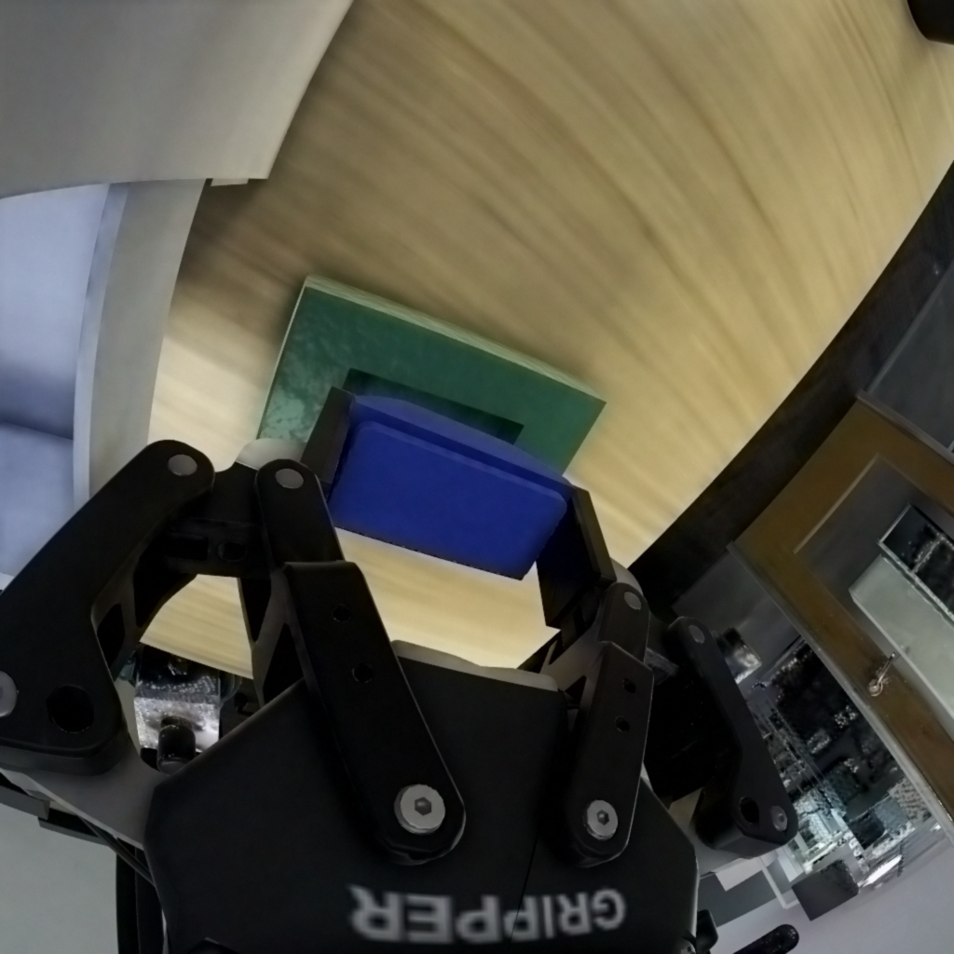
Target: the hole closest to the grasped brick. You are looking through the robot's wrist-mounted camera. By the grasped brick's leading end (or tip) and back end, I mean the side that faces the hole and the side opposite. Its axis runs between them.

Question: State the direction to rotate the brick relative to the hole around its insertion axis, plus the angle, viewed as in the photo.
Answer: counterclockwise, 2.8°
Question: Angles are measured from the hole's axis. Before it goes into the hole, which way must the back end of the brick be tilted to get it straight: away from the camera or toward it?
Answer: The back end must be tilted 8.5° away from the camera.
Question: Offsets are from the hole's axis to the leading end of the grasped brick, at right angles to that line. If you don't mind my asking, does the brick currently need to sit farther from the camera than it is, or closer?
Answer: farther
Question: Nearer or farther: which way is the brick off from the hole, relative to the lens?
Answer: Nearer
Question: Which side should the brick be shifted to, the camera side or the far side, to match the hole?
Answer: The far side, 4.3 mm.
